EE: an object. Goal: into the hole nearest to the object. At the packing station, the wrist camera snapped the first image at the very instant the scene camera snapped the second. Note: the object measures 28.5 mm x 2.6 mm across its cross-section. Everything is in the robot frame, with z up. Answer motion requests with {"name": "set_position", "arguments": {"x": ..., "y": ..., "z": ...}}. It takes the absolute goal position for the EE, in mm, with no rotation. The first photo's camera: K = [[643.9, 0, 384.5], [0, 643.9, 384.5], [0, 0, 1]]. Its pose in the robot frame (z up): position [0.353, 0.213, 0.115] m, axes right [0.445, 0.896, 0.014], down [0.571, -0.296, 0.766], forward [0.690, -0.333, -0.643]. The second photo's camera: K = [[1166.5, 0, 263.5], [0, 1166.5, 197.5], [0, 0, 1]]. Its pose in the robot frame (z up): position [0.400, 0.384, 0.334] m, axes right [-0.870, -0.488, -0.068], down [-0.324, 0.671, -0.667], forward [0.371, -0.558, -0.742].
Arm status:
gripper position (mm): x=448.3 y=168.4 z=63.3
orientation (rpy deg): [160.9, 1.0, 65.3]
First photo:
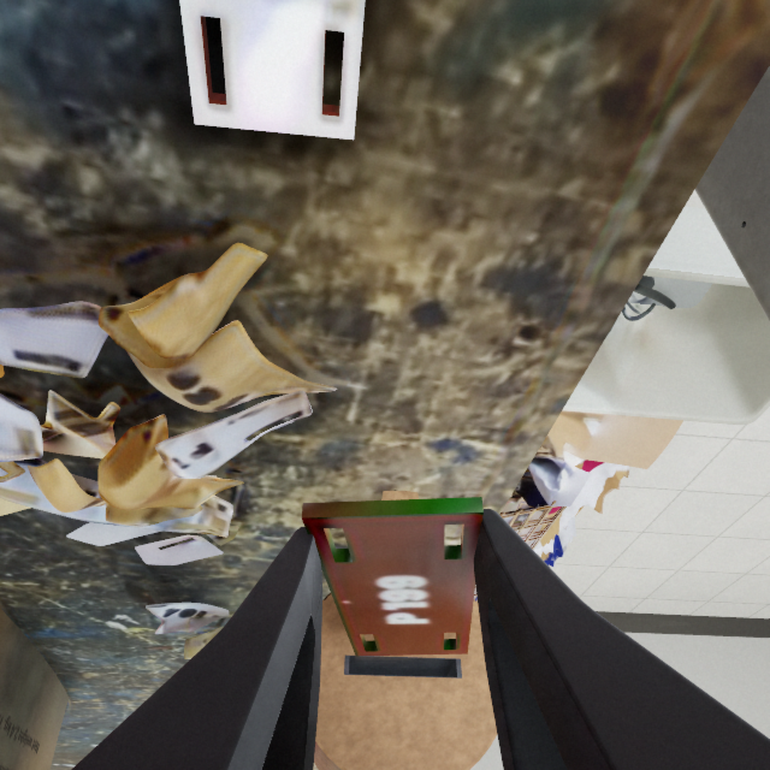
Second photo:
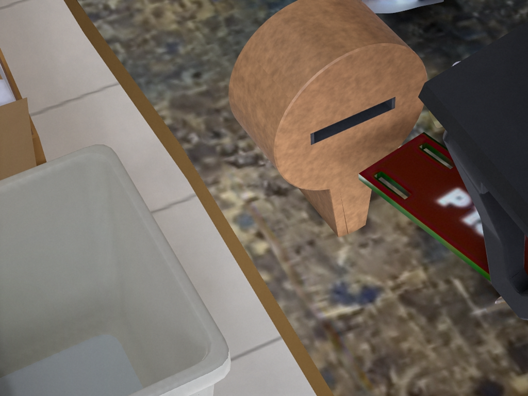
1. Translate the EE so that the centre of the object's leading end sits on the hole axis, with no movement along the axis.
{"name": "set_position", "arguments": {"x": 448.6, "y": 168.8, "z": 60.8}}
